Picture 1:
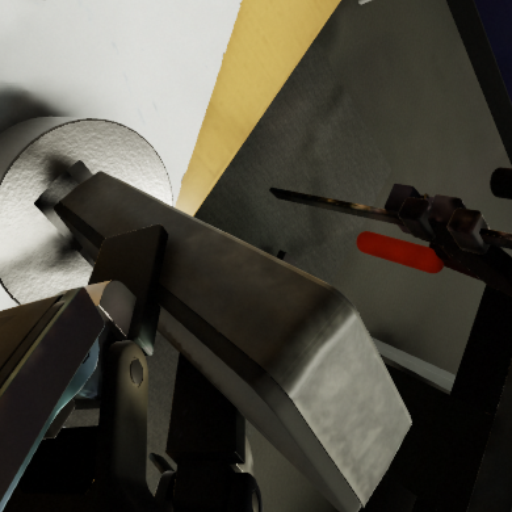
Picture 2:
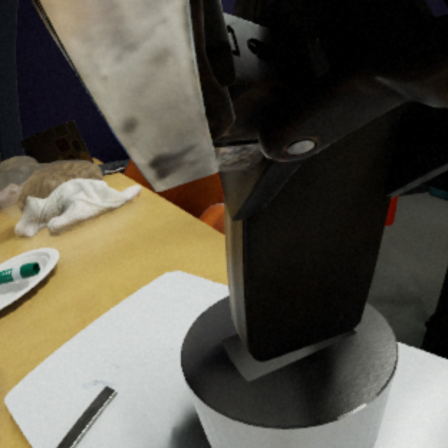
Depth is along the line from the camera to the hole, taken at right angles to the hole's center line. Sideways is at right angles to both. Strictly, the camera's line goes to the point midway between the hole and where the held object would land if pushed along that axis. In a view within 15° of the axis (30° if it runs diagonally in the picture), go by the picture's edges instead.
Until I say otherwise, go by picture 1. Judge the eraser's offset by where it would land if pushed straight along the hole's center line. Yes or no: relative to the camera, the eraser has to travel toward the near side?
Yes
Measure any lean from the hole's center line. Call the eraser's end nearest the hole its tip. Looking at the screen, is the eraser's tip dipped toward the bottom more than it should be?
No
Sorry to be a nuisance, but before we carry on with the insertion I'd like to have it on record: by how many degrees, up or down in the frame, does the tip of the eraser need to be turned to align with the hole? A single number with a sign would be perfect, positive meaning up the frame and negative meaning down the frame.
-5°
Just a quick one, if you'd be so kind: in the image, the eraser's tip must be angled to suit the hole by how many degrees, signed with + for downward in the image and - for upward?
+5°
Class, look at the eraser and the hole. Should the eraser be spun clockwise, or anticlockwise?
anticlockwise
